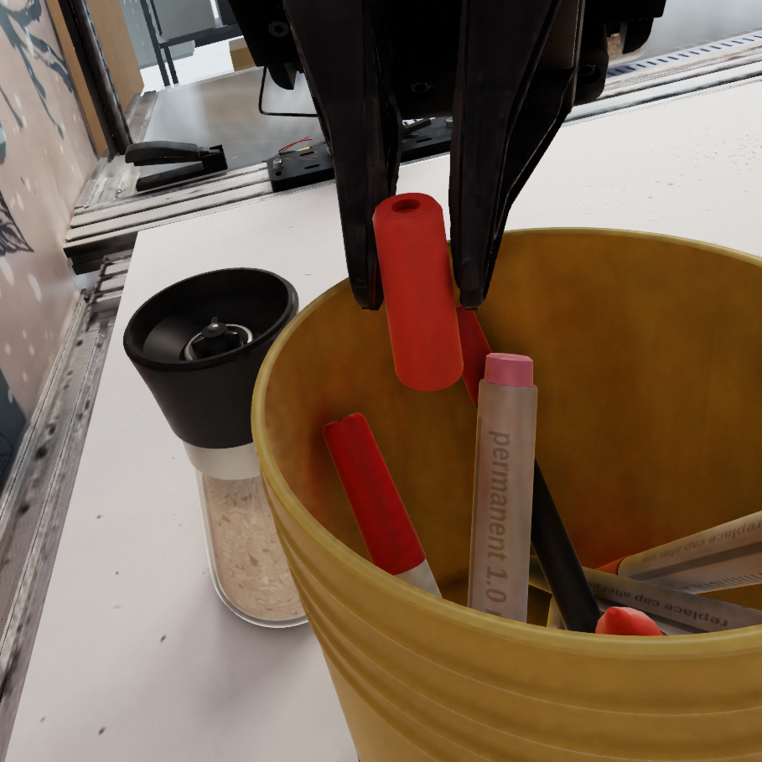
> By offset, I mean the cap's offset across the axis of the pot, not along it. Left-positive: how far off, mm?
21.3 mm
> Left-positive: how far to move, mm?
-21.3 mm
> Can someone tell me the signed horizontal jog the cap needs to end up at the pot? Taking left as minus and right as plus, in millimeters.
+21.3 mm
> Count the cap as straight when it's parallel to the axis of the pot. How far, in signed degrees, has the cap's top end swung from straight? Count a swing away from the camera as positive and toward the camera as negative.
-2.7°
